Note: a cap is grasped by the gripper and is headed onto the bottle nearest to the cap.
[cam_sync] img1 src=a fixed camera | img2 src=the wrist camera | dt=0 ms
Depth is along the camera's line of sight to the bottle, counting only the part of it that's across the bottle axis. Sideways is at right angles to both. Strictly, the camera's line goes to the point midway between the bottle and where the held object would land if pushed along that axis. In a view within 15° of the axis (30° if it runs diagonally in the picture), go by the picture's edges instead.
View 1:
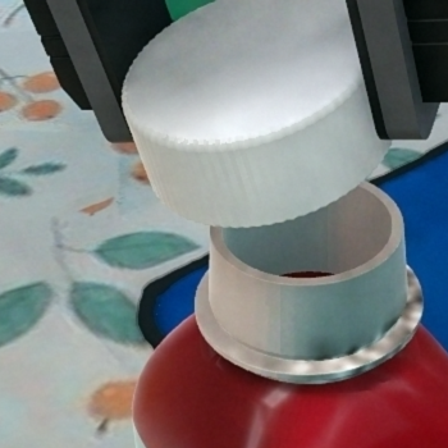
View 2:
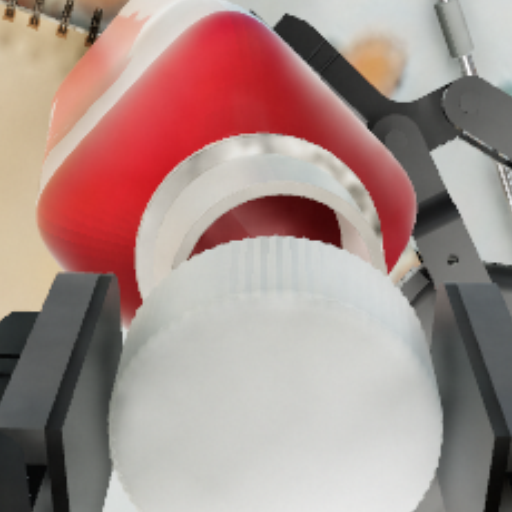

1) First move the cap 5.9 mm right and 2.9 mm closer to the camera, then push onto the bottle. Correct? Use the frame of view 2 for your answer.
Not yet. Swing the cap's back end 13 deg right and 2 deg closer to the camera, pivoting on its leading end. Then make that move, and slide it straight on.
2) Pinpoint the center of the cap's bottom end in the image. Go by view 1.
[270, 141]
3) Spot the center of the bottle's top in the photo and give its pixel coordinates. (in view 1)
[306, 223]
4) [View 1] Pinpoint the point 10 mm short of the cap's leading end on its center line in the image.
[255, 92]
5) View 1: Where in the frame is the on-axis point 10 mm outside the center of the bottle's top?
[305, 175]
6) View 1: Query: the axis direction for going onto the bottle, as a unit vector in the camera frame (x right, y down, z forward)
[0.07, 0.77, 0.63]
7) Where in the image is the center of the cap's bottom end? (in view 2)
[277, 377]
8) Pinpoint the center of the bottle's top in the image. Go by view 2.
[280, 292]
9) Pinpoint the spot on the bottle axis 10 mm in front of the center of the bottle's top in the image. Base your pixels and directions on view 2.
[293, 314]
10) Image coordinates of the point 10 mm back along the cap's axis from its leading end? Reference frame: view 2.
[276, 417]
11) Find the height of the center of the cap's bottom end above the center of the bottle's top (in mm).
19.5
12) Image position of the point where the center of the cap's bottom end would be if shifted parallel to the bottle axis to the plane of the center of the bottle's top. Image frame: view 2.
[253, 327]
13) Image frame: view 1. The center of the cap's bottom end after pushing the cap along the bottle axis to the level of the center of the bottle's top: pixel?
[274, 238]
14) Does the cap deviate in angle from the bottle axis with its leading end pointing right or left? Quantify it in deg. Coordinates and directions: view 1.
12 deg right
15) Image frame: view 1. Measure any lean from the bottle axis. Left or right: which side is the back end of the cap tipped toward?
Left
